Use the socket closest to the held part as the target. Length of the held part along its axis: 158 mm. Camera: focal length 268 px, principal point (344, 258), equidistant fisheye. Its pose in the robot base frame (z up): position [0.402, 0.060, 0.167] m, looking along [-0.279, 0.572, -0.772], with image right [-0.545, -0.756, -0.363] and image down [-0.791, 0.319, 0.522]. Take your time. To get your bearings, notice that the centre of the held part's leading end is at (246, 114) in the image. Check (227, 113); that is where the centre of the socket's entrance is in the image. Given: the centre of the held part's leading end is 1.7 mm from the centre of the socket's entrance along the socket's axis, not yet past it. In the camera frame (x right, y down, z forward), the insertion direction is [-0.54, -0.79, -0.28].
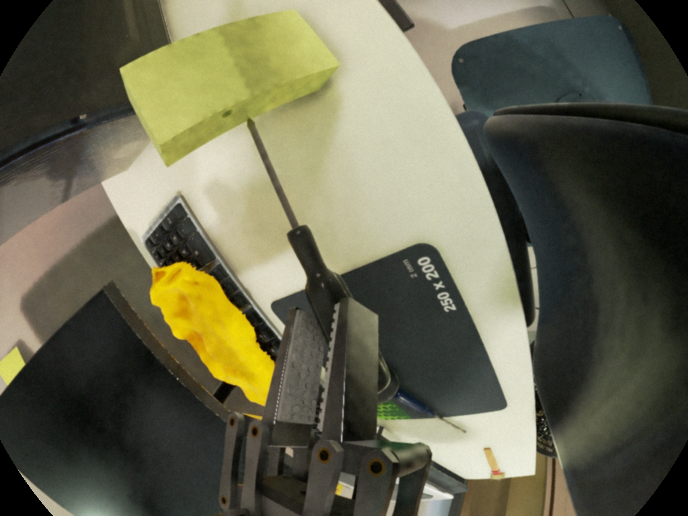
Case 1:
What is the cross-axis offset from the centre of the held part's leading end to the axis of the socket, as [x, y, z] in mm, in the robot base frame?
[0.0, -0.8, 13.6]
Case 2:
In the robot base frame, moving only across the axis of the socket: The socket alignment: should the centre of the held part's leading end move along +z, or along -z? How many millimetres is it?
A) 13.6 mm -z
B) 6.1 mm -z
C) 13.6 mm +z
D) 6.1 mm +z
C
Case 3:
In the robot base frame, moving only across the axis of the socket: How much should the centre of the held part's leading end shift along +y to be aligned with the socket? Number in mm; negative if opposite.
-0.8
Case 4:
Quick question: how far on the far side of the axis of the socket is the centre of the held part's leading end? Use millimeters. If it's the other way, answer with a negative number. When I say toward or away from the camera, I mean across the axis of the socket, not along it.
11.2
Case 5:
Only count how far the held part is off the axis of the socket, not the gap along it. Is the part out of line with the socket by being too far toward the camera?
No
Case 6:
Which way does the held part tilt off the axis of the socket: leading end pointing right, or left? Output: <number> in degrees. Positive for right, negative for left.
10
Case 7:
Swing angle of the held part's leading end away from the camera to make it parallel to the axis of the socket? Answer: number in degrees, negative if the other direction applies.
-8
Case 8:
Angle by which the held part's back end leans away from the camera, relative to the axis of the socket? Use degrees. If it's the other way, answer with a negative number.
-8
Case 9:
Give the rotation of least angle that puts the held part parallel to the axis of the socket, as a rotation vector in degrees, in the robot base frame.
[0, -12, 3]
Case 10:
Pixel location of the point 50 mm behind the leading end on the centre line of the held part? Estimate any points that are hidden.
(284, 201)
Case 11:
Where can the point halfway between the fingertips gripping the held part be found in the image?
(331, 319)
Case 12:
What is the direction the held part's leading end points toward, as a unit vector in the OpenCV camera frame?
[-0.41, -0.90, -0.14]
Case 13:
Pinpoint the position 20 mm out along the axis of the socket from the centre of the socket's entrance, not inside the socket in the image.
(249, 146)
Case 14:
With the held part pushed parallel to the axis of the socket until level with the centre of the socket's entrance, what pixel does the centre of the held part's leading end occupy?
(245, 111)
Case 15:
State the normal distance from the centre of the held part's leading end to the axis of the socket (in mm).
13.6 mm
